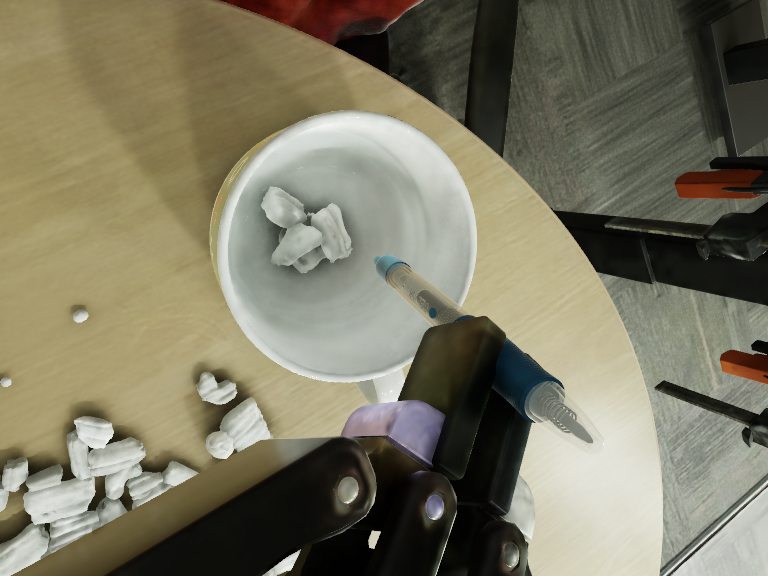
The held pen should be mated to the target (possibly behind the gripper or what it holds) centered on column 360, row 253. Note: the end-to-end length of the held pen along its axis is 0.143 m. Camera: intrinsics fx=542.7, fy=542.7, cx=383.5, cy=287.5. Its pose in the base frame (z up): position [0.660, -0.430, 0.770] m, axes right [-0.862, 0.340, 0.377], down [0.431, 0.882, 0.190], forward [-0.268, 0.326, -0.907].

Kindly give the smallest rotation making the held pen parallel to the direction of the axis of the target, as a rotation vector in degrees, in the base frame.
[2, -7, 0]
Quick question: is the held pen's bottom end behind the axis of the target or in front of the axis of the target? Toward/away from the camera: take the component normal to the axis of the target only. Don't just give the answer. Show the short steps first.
Leading end at (377, 260), target at (360, 253)
Gap along the axis ≈ 13.7 mm
Pushed straight in, it lands at (366, 255)
Its miss has a component of 6.7 px away from the viewer
Scale that way ≈ 2.13 px/mm
Offset = 6.7 / 2.13 = 3.1 mm
Answer: Behind
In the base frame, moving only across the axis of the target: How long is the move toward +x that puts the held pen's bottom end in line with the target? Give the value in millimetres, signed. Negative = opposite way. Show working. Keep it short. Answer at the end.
Move toward the bottom of the picture ≈ -0.1 mm, along [0.70, 0.71, 0.00]
Move away from the viewer ≈ -3.1 mm, along [-0.71, 0.70, 0.00]
x: -0.1 × 0.7 + -3.1 × -0.71 = 2.1 mm
Answer: 2.1
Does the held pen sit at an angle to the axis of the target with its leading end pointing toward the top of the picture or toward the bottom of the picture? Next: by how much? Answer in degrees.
Up, 7 degrees
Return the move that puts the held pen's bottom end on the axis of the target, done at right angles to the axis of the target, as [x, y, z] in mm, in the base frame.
[2.2, -2.3, 0.0]
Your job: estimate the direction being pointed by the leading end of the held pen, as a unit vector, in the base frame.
[-0.13, -0.04, -0.99]
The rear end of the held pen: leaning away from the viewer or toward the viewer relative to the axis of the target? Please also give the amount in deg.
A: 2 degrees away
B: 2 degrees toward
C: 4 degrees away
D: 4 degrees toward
D
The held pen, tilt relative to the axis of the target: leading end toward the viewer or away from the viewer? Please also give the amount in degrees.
Away, 4 degrees
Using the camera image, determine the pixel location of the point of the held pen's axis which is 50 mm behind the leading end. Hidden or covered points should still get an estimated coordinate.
(417, 295)
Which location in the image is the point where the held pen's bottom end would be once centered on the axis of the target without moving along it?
(371, 257)
